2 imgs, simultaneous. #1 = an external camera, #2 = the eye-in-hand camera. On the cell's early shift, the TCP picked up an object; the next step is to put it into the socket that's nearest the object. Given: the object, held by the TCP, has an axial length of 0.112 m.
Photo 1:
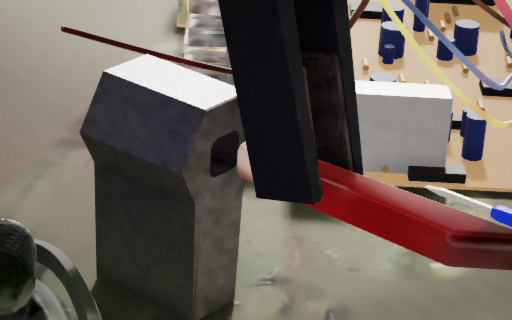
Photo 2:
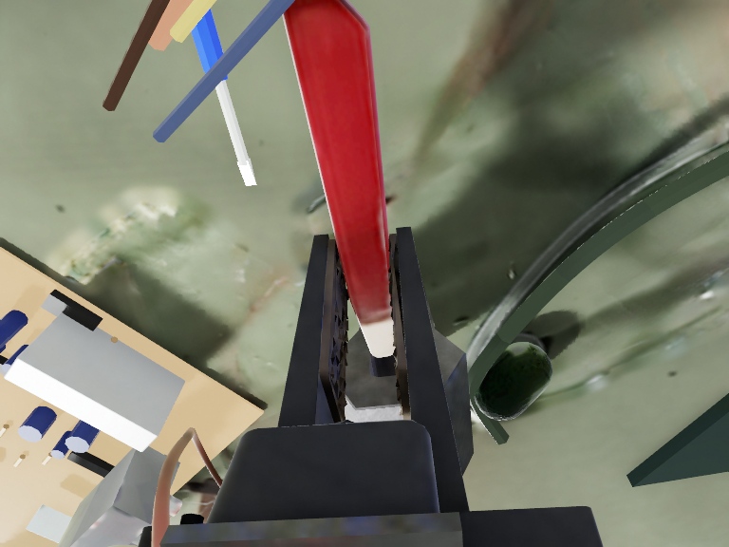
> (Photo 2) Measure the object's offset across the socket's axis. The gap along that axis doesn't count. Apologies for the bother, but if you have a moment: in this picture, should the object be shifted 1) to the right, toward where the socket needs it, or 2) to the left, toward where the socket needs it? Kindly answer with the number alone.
1

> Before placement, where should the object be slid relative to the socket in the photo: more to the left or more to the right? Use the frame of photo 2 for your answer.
It should be slid more to the right.

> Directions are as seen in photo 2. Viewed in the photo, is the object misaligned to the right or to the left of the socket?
Left
